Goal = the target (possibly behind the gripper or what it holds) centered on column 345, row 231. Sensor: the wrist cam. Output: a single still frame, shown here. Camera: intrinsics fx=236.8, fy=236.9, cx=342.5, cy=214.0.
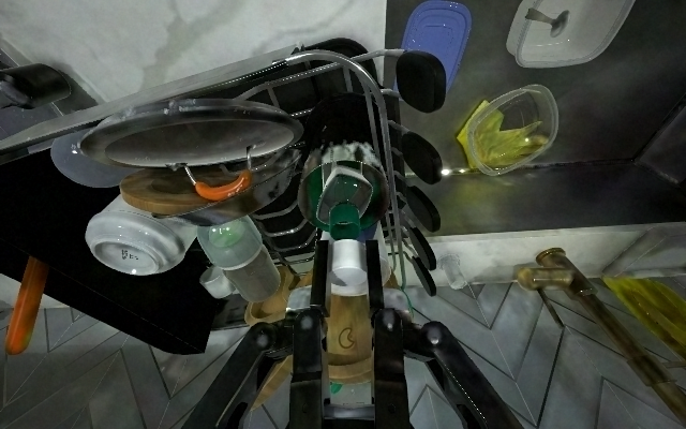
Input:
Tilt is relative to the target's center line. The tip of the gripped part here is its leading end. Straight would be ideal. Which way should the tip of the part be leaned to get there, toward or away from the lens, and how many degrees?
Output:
Away from the lens, 6°
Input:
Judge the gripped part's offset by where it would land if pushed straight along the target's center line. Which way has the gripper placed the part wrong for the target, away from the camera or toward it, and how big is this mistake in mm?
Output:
Away from the camera, 3 mm.
